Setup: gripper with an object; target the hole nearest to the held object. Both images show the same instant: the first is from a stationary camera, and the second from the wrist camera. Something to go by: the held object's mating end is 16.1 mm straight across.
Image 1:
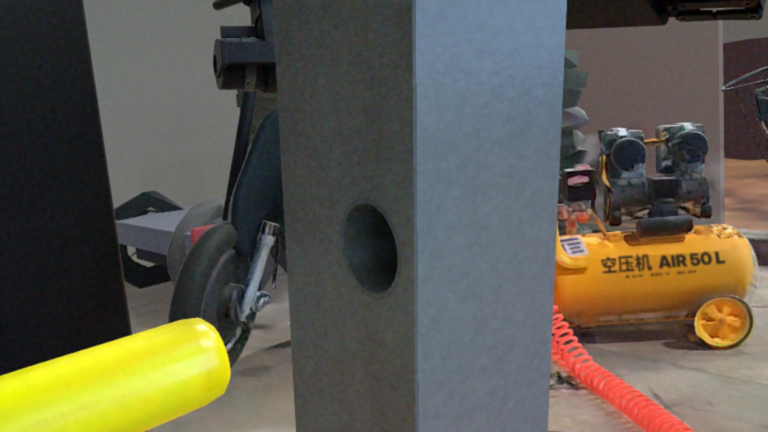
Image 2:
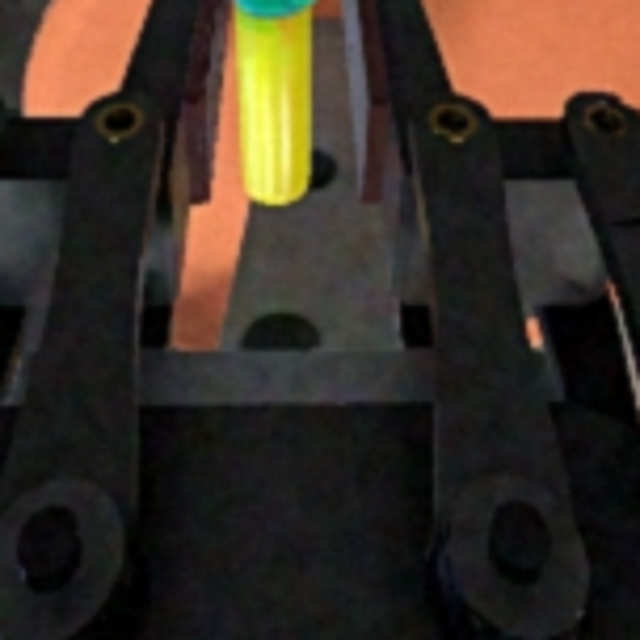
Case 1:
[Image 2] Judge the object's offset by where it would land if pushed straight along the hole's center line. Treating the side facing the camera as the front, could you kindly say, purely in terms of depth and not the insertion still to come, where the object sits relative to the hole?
Behind it
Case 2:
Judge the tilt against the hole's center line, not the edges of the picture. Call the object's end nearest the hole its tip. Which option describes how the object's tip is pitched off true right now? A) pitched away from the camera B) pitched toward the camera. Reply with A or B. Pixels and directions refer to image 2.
B
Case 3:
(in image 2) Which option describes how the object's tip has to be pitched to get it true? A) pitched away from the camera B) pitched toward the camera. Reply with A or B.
A
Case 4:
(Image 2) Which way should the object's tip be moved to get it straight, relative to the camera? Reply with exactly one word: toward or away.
away
